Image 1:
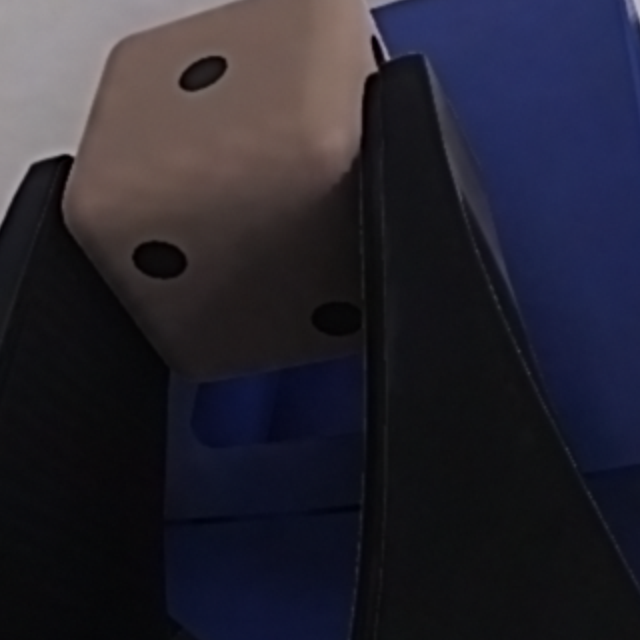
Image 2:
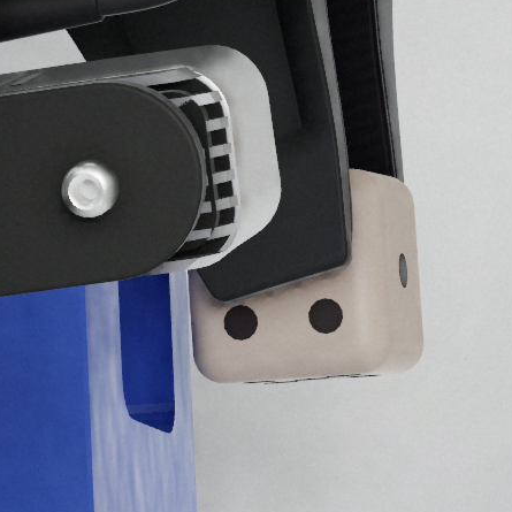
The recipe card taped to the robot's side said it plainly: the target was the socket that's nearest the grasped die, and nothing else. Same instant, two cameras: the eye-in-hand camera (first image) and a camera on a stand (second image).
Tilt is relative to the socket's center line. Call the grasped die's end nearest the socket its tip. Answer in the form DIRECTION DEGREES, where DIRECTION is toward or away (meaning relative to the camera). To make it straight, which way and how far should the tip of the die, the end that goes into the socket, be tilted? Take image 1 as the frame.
toward 1.6

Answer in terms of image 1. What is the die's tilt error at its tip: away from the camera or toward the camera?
The tip is off by 1.6° away from the camera.

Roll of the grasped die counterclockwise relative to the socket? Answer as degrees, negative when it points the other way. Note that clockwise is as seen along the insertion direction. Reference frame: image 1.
5.2

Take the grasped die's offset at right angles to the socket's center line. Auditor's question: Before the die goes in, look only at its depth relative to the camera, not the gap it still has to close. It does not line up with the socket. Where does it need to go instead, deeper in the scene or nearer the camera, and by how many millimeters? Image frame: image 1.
Deeper in the scene, 3 mm

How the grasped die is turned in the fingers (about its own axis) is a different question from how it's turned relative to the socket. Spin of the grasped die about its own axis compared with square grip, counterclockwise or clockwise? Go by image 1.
counterclockwise

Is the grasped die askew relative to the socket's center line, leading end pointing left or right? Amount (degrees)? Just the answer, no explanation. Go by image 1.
left, 3.0°

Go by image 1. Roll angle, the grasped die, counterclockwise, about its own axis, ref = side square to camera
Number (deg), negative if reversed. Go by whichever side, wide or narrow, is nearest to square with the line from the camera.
-23.3
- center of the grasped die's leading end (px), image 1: (314, 275)
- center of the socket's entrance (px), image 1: (338, 313)
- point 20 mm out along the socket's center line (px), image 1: (266, 202)
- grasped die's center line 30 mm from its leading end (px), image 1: (203, 74)
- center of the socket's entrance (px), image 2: (145, 309)
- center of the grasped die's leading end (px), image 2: (207, 286)
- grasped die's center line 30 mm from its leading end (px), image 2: (402, 270)
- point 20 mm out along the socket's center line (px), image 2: (275, 300)
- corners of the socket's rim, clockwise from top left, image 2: (113, 177), (166, 209), (176, 436), (123, 415)
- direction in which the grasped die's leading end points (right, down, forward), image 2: [-0.97, 0.08, 0.24]
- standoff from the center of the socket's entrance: 10 mm
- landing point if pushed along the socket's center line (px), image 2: (142, 291)
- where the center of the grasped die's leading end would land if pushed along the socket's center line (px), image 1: (349, 328)
